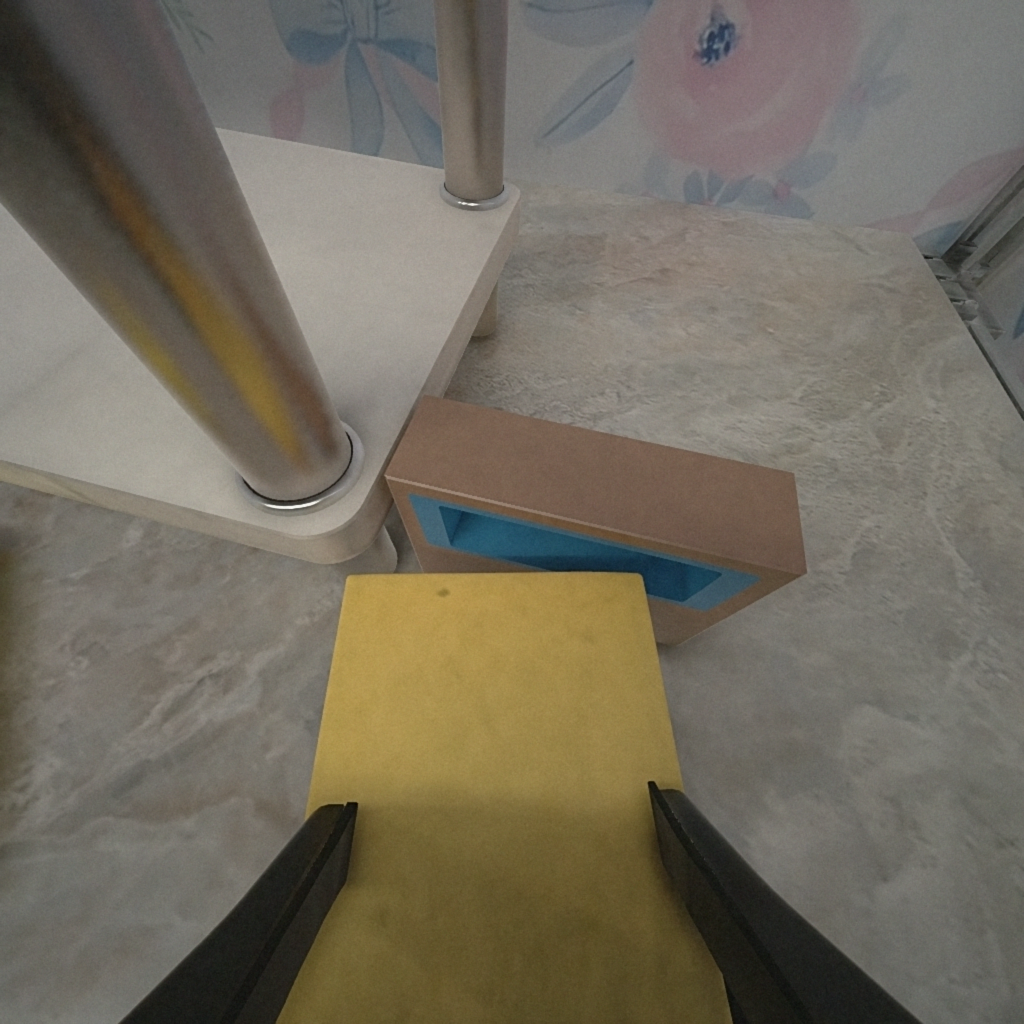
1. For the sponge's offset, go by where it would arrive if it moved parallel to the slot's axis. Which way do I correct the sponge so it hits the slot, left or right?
right
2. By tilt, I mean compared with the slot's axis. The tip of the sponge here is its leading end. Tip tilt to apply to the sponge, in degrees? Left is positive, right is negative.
-16°
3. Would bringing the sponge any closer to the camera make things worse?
Yes
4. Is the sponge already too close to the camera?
Yes
